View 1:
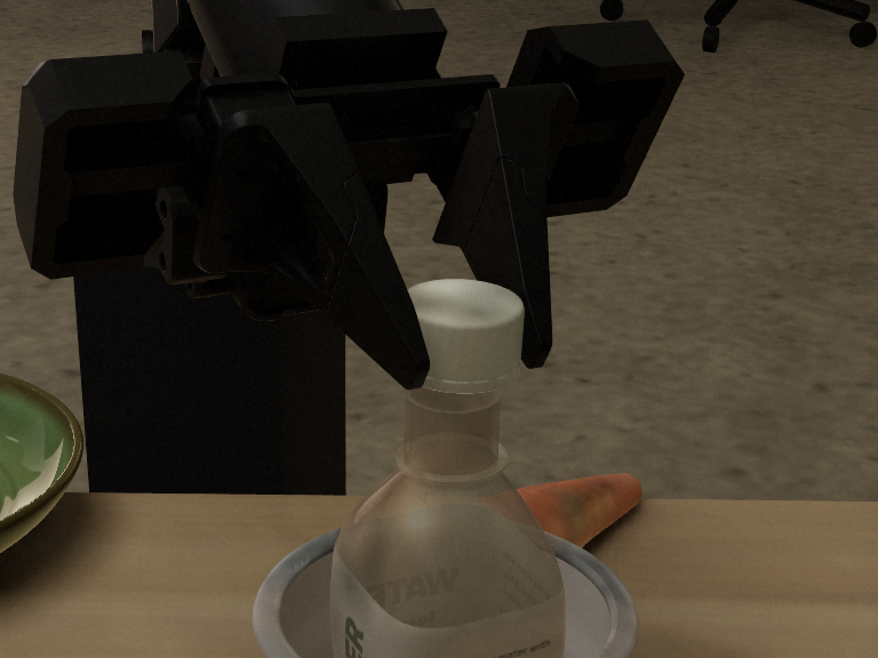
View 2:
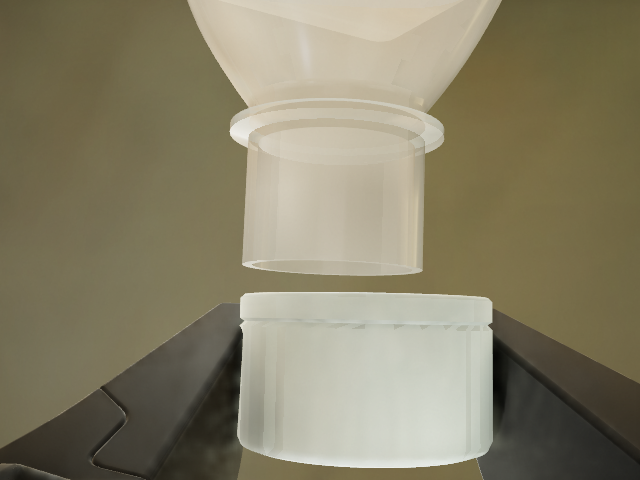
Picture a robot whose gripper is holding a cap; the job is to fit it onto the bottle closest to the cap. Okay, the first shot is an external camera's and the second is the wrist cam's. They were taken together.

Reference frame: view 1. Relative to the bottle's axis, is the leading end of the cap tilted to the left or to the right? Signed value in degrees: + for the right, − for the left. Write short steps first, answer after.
Leading end at (458,367)
10 mm back along its center line: (460,332)
If it were straight, that would be at (459,332)
The difference has a component of 1.1 px to the right
At about 3.87 px/mm, that's 1.1 / 3.87 = 0.3 mm
Its tail end leans asin(0.3 / 10) = 2° that way, so its leading end points to the left
Final answer: -2
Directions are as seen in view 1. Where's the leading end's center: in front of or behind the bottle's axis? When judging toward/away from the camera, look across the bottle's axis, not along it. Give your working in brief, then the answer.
View 1: leading end at (458,367), bottle at (453,391)
View 2: leading end at (365,296), bottle at (332,268)
Let g be the gap along the axis, d the offset away from view 1's camera, and s the offset to the right in view 1
s ≈ 1.2 mm
In view 1 it looks 6.4 mm out along the axis: 0.9 g + 0.43 d = 6.4
In view 2 it looks 3.5 mm out along the axis: 1.0 g - 0.08 d + 0.05 s = 3.5
Solving: g = 4.0 mm, d = 6.6 mm
Final answer: Behind
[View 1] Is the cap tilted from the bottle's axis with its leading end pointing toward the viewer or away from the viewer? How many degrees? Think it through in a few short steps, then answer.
If it were straight, the cap would be seen about 66° from end-on
It's seen about 65° from end-on
Its tail end leans 66 - 65 = 1° toward the viewer, so its leading end points away from the viewer
Final answer: 1° away
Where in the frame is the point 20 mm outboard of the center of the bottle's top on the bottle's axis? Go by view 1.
(454,320)
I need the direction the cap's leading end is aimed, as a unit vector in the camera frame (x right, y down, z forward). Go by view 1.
[-0.05, 0.92, 0.40]
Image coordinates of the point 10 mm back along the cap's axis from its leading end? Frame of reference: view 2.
(364,374)
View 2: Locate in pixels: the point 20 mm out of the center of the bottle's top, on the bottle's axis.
(326,416)
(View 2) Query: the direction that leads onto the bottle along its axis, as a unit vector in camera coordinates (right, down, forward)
[0.04, -0.99, 0.12]
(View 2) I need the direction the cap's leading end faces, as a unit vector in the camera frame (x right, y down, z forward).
[0.02, -0.99, 0.10]
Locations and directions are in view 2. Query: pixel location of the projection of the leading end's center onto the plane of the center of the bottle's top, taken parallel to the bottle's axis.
(366,266)
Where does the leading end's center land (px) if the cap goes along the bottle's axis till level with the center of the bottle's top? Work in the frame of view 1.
(457,381)
